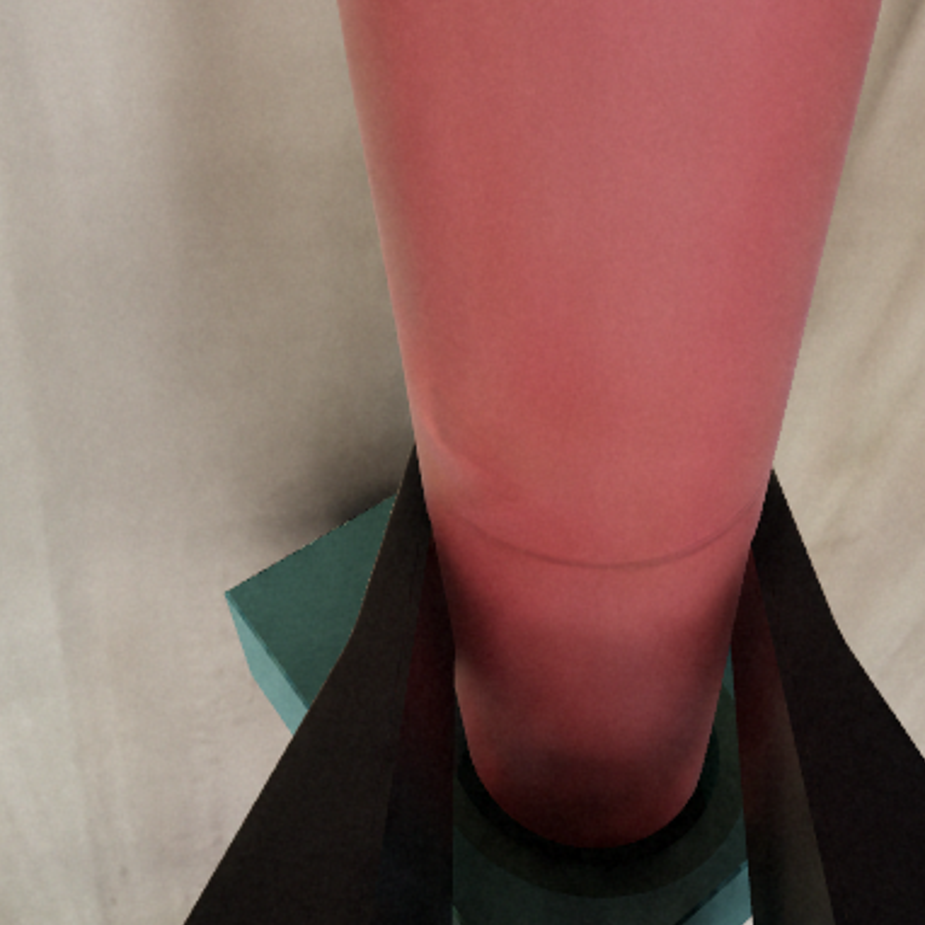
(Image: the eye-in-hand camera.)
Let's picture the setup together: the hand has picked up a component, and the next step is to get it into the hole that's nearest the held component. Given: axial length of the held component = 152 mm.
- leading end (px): (582, 729)
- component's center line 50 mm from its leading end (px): (587, 564)
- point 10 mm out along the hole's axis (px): (581, 702)
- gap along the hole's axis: 1.7 mm
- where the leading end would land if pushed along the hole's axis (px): (582, 734)
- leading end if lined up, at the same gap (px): (580, 729)
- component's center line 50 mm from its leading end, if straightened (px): (590, 531)
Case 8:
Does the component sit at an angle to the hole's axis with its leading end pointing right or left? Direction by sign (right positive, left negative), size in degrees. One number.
0
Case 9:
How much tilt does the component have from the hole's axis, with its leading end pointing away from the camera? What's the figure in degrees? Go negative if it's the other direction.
6
